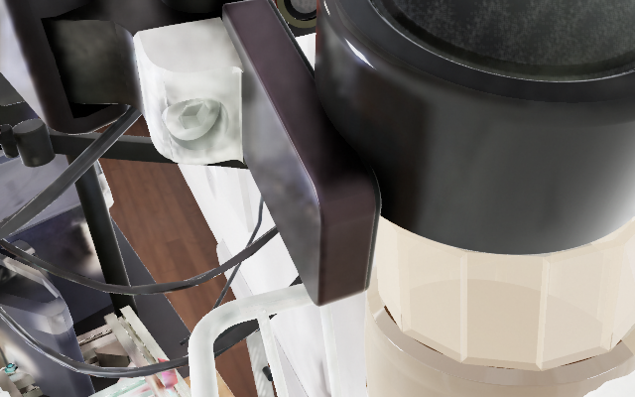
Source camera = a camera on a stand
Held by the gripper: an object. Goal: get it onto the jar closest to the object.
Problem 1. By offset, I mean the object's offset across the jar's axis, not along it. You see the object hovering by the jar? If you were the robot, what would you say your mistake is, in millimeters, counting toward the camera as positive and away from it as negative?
+2.9 mm

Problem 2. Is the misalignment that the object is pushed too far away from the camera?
No

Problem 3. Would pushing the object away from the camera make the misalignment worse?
No

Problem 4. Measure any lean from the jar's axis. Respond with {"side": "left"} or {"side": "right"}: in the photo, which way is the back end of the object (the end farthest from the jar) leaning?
{"side": "right"}

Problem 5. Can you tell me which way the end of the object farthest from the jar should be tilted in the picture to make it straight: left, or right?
Left

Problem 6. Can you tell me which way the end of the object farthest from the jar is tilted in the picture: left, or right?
Right

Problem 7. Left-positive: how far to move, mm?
-3.4 mm

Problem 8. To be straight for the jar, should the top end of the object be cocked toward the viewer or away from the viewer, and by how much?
Away from the viewer, 16°
